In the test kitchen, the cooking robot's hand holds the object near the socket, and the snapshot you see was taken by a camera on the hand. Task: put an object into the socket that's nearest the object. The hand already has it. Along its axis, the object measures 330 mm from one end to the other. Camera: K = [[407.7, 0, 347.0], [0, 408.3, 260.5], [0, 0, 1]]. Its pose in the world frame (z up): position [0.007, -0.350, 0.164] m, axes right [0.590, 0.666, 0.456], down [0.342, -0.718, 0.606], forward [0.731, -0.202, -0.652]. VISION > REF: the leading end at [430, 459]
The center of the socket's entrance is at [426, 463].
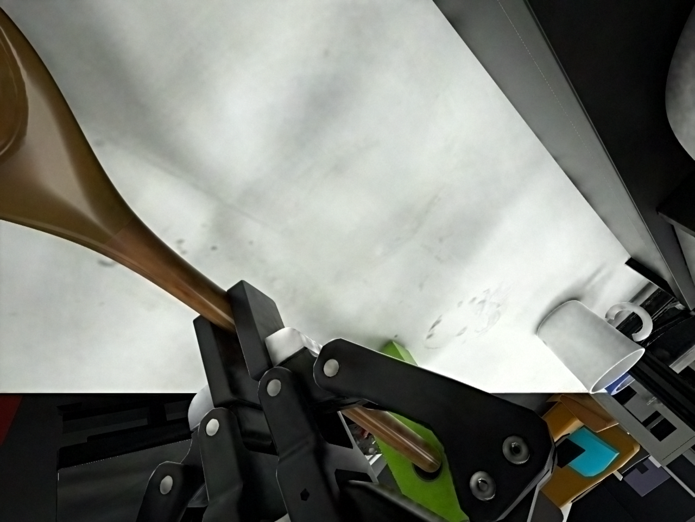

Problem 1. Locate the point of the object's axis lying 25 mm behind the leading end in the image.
[416, 449]

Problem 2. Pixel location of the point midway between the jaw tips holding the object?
[235, 310]

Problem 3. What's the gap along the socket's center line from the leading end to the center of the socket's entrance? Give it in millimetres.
4.4 mm

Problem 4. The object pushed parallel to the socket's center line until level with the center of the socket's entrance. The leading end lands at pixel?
[433, 460]

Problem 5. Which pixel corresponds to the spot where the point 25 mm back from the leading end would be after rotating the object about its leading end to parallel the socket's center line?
[416, 457]

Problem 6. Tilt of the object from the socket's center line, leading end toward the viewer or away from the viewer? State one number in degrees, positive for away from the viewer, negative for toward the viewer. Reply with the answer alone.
0

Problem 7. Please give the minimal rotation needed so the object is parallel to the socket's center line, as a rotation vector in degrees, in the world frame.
[1, 9, 7]

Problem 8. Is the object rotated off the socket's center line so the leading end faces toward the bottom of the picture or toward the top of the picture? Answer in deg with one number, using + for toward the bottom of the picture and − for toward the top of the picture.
12

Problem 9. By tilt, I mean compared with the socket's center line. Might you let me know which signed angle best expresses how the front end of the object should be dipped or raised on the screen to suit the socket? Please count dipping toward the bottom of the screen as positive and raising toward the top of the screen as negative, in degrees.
-12°

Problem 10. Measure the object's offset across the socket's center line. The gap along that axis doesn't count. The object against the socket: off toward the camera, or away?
toward the camera

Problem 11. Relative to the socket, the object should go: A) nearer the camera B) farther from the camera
B

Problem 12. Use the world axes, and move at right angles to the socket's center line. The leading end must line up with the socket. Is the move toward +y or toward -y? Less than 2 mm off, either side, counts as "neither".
-y

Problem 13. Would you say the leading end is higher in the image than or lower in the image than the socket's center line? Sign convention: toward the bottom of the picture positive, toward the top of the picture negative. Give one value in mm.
-2.4

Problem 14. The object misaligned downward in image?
No

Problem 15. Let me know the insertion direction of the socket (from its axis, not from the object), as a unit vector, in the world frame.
[1.00, -0.10, 0.00]

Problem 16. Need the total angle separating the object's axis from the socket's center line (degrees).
12
